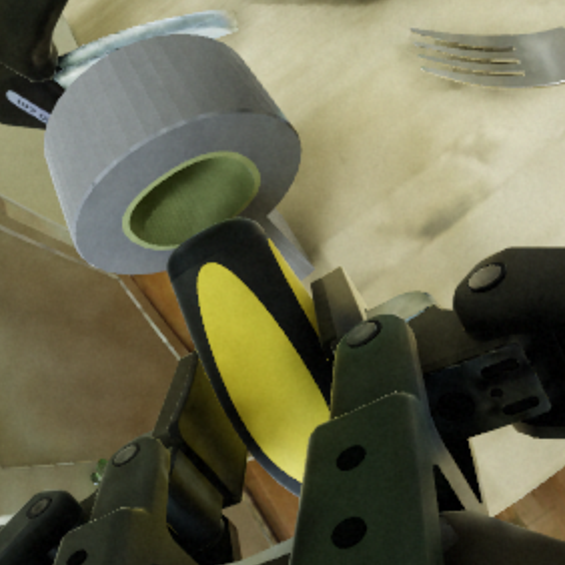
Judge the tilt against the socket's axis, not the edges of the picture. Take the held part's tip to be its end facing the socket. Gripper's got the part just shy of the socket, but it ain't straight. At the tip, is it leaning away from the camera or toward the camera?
Toward

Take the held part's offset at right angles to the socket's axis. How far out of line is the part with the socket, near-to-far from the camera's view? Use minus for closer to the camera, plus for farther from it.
+7.7 mm

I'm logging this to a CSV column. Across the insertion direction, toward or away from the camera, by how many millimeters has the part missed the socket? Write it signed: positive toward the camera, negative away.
-7.7

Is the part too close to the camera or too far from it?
Too far
